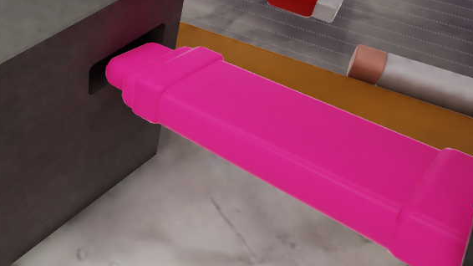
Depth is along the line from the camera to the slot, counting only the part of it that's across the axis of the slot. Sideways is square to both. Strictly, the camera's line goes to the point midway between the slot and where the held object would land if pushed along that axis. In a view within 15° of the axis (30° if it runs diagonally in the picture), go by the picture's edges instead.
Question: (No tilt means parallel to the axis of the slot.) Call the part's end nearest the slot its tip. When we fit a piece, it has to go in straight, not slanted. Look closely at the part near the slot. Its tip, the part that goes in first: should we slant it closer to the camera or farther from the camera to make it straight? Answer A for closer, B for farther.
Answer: A
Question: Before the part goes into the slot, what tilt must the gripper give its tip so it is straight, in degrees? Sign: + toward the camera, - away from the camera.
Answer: +5°
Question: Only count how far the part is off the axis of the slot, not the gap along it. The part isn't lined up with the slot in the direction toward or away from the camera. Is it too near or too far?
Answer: Too near
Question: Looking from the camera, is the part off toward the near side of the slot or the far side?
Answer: Near side
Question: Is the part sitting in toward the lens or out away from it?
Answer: in
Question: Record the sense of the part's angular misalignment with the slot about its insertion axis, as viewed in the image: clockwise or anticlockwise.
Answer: clockwise
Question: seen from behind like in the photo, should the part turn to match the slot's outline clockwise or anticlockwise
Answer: anticlockwise
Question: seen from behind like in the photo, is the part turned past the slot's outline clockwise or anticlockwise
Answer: clockwise
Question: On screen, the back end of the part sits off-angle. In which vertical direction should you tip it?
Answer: Down
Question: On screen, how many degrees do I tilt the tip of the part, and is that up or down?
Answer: 10°, up
